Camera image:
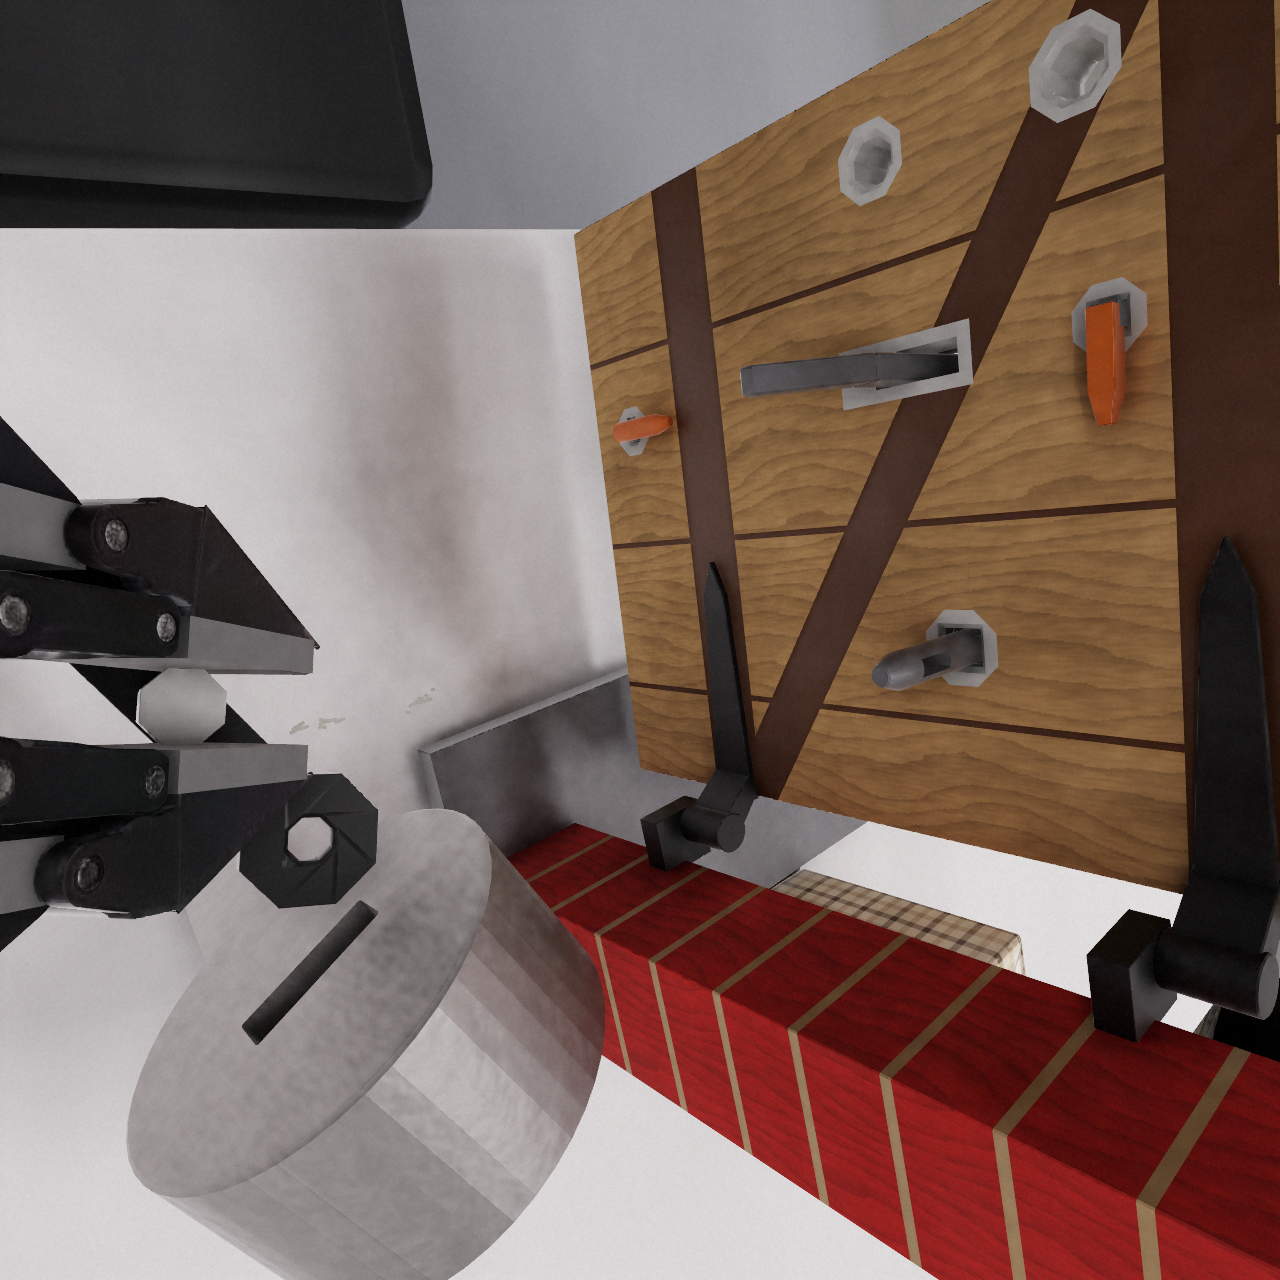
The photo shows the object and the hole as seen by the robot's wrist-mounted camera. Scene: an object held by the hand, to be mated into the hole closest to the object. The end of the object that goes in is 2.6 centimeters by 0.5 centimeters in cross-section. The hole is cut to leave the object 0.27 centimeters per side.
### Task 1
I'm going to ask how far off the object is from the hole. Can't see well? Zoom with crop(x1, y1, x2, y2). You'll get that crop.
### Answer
crop(60, 660, 580, 1180)
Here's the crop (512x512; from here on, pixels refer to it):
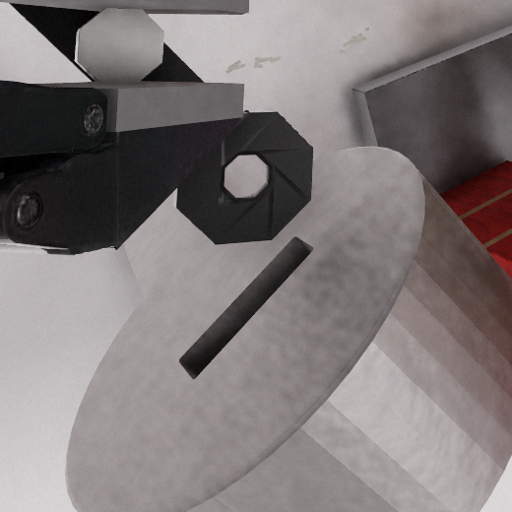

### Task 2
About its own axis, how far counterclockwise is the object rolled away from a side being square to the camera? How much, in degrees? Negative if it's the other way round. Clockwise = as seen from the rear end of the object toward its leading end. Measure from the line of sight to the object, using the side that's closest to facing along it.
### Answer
3

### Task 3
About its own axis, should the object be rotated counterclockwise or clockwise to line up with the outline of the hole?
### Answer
counterclockwise

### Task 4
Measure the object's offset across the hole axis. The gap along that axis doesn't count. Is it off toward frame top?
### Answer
Yes

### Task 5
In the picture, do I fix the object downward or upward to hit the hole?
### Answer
Fix it downward in the picture.

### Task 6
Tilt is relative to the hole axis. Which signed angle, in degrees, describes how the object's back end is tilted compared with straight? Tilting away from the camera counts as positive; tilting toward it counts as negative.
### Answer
+11°

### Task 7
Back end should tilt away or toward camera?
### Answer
toward

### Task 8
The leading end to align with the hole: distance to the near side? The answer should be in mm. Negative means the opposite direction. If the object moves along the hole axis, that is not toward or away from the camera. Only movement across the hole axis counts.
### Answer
2
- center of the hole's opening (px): [247, 303]
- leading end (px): [289, 218]
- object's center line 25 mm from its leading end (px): [203, 134]
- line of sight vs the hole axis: 62°
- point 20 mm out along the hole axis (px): [179, 241]
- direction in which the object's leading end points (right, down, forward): [0.60, 0.75, 0.28]

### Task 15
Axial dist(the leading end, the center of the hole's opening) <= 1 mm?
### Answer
no
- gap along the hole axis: 6 mm
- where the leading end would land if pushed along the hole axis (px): [307, 236]
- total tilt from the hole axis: 11°
